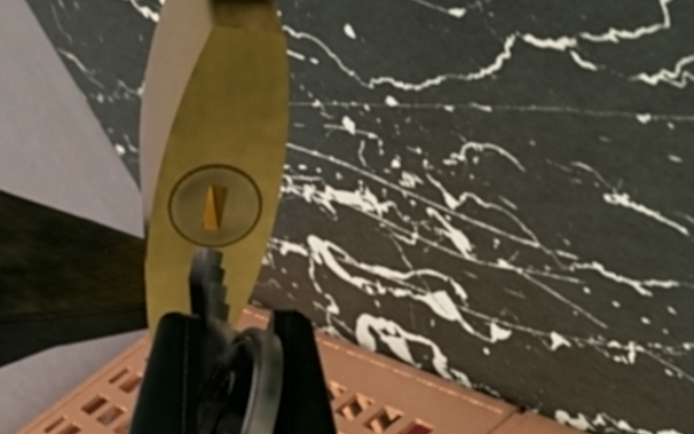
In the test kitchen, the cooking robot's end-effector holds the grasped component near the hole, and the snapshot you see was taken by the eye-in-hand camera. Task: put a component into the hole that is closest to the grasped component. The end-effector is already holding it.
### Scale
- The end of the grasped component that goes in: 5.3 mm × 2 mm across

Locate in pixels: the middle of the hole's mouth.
[215, 207]

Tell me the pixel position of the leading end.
[201, 258]

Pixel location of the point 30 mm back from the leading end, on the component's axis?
[220, 422]

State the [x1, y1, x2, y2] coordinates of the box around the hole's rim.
[202, 184, 228, 230]

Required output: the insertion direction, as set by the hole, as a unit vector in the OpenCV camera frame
[-0.01, -0.50, 0.86]

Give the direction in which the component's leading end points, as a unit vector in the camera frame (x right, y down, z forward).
[0.00, -0.46, 0.89]

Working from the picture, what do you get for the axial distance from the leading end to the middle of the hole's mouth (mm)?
30.1 mm

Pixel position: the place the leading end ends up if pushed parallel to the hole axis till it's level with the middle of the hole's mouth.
[185, 135]

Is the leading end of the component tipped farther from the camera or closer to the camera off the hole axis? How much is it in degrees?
farther, 3°

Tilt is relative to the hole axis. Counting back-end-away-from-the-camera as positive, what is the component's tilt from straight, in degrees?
-3 degrees

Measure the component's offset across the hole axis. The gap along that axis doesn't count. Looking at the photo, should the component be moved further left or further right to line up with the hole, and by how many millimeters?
Further right, 2.3 mm

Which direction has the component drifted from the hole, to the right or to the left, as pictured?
It has drifted to the left.

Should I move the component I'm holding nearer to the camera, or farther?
I should move it farther.

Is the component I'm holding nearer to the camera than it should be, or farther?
It's nearer than it should be.

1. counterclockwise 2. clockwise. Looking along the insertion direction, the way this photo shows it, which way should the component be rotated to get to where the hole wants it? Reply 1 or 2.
1

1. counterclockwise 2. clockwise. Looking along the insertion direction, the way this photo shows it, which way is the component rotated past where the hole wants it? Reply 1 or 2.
2
